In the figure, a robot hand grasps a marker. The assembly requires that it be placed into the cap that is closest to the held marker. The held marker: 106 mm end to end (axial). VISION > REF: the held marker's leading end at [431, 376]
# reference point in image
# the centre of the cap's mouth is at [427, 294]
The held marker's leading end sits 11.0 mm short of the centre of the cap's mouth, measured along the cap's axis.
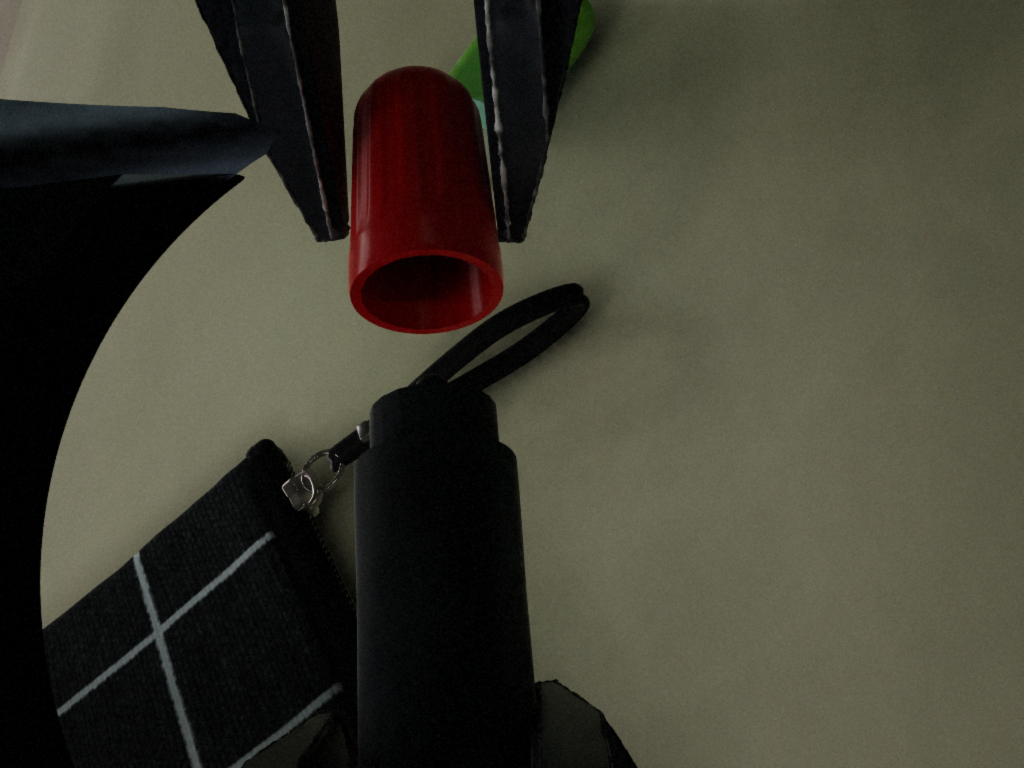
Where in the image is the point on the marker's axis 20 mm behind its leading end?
[438, 530]
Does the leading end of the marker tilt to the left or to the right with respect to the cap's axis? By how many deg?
1° right
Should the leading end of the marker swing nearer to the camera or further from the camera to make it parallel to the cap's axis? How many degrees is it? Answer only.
0°
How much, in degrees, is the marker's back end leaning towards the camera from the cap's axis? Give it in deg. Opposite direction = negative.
0
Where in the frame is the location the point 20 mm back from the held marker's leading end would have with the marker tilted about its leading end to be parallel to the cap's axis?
[440, 529]
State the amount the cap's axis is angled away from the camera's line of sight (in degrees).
56
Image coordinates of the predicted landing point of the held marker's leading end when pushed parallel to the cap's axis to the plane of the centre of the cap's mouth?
[427, 301]
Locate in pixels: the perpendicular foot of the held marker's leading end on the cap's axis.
[431, 369]
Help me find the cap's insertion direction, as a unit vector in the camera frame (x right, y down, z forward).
[-0.09, -0.87, 0.48]
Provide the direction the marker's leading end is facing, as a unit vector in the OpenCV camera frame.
[-0.08, -0.88, 0.48]
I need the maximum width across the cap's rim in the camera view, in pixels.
132
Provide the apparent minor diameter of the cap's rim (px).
73
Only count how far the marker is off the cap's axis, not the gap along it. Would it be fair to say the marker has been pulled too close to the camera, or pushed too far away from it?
pushed
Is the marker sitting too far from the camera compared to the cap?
Yes
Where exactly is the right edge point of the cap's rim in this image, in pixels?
[493, 290]
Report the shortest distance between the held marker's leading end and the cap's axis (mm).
1.6
